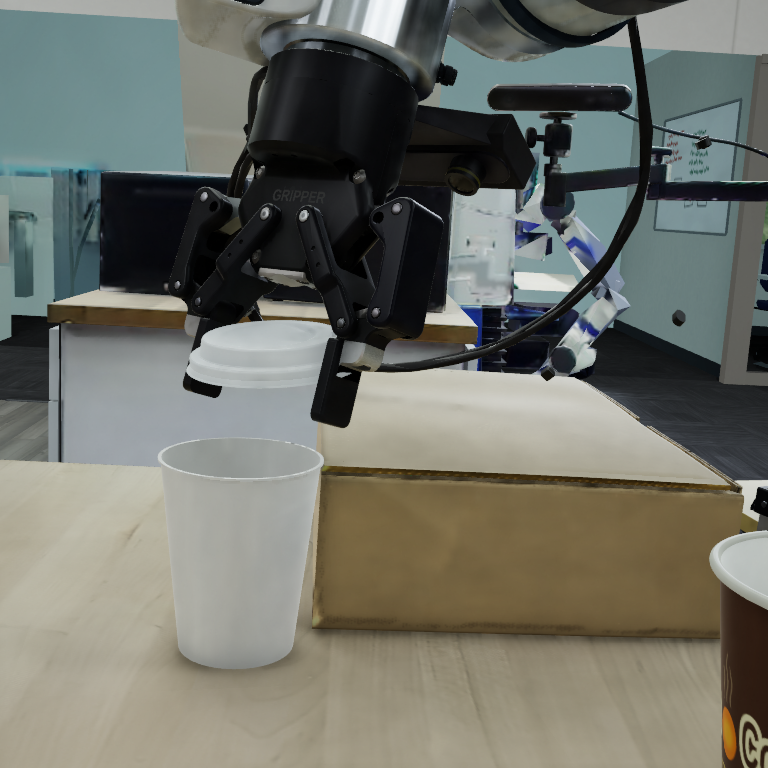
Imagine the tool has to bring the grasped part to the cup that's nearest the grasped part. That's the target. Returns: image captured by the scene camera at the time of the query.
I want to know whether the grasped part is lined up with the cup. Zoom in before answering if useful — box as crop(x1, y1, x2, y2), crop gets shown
crop(80, 200, 500, 620)
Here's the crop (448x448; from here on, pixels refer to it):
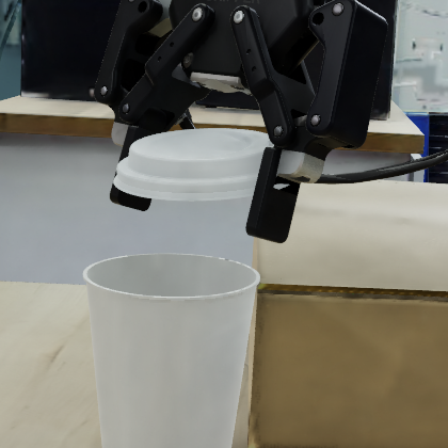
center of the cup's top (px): [172, 273]
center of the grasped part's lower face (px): [206, 176]
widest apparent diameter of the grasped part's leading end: 184 px
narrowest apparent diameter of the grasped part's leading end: 45 px
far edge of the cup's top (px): [174, 253]
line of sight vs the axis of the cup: 76 degrees
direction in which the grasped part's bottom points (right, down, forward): [0.01, 0.96, 0.26]
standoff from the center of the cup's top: 39.4 mm
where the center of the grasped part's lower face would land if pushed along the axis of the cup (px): [203, 261]
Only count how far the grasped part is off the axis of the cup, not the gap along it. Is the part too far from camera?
Yes
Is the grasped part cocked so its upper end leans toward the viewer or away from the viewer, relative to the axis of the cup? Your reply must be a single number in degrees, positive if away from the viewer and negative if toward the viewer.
-5
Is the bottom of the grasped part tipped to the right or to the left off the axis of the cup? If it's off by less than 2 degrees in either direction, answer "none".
right
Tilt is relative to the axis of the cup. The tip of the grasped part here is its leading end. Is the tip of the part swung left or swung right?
It's swung right.
